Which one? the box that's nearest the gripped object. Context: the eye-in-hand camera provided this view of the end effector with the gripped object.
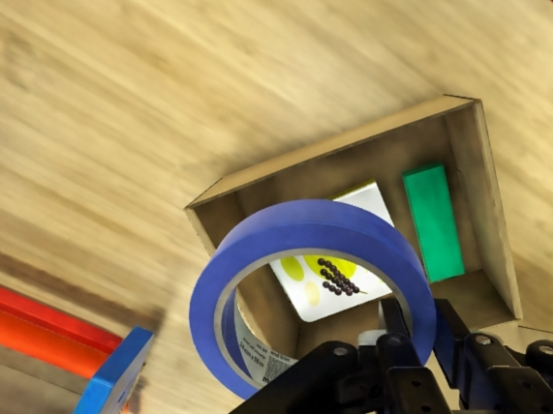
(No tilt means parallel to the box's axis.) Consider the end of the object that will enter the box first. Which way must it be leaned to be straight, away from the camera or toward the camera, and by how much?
Away from the camera, 2°
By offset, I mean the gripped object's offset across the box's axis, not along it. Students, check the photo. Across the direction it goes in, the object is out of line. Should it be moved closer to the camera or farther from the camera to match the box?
Farther
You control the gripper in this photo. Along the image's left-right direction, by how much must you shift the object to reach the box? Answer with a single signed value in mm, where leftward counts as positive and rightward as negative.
-26.6 mm
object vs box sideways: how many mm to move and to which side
26.6 mm, right
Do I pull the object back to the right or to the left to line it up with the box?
right
